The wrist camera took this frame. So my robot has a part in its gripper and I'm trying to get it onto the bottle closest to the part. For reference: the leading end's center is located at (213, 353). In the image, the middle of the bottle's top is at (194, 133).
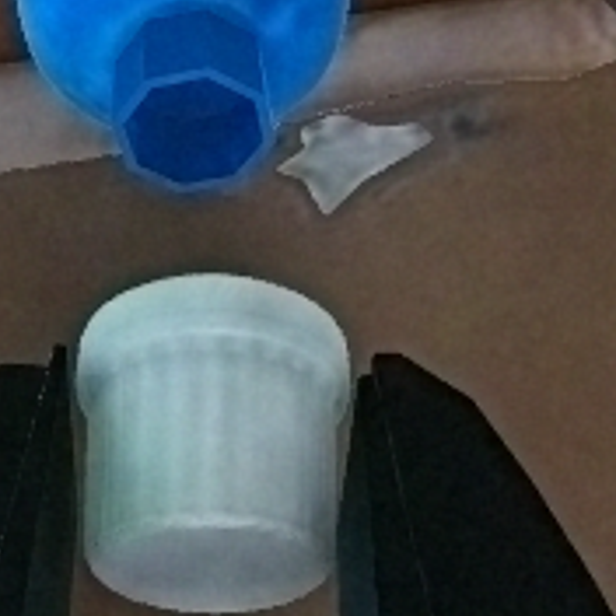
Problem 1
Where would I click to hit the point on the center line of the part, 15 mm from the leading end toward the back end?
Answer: (211, 486)
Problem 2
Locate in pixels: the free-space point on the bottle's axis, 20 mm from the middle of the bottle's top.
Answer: (199, 252)
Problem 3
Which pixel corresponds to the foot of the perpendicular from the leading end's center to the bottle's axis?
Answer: (205, 357)
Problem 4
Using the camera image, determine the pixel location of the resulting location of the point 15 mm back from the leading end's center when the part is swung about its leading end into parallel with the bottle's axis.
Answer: (222, 486)
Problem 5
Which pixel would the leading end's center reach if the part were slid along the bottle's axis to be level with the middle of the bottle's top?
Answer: (200, 129)
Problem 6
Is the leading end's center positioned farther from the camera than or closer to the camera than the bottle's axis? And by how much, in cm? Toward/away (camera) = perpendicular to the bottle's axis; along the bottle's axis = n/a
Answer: 0.1 cm closer
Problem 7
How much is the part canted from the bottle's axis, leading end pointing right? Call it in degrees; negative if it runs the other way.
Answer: +3.6
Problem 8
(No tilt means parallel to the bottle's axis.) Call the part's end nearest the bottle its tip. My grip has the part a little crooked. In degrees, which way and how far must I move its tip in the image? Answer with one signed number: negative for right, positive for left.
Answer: 3.6°
